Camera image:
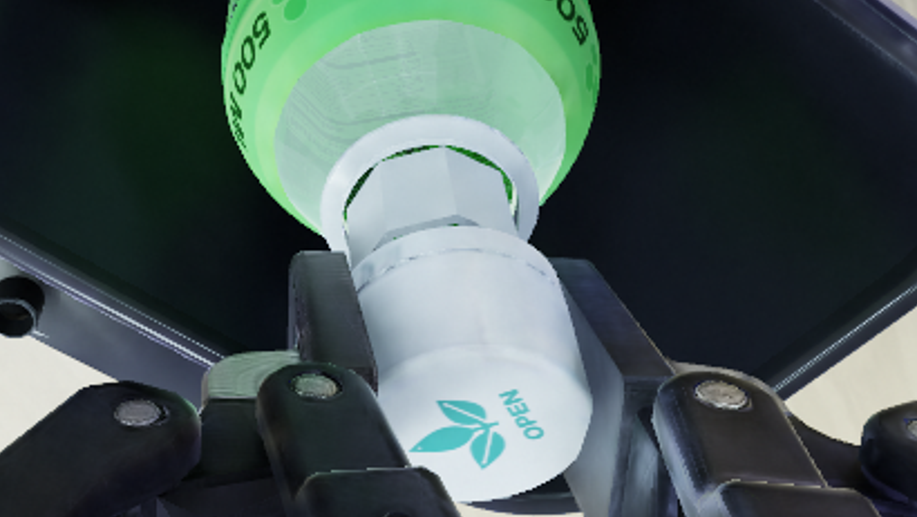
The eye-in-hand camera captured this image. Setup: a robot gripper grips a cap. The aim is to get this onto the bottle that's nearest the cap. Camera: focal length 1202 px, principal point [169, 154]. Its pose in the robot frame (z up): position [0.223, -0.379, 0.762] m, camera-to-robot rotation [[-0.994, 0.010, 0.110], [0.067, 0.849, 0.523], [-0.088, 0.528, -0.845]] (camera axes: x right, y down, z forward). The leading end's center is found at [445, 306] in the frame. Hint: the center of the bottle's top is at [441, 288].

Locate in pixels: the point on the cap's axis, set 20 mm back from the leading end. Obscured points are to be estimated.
[469, 427]
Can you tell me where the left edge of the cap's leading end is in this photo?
[334, 323]
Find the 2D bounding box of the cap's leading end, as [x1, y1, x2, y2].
[334, 224, 560, 379]
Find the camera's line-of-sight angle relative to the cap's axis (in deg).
47°
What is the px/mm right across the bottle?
7.5
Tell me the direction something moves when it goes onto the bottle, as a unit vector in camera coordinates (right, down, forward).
[0.09, -0.53, 0.84]
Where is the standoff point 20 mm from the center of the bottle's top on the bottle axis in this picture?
[458, 390]
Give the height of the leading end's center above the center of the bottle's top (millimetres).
4 mm
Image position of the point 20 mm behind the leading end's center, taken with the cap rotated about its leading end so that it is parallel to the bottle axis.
[463, 413]
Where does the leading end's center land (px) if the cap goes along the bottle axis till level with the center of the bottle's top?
[442, 288]
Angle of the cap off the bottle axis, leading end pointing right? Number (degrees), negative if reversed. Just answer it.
-1
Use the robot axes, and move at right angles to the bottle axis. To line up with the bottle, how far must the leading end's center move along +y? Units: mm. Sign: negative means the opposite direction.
0
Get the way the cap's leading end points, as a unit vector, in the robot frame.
[0.04, -0.12, -0.99]
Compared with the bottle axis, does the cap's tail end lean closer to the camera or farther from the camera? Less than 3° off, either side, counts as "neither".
farther
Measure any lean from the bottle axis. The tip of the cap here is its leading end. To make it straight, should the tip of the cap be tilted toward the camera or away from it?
The tip should be tilted 7° away from the camera.
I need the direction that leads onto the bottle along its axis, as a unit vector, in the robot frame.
[0.00, 0.00, -1.00]
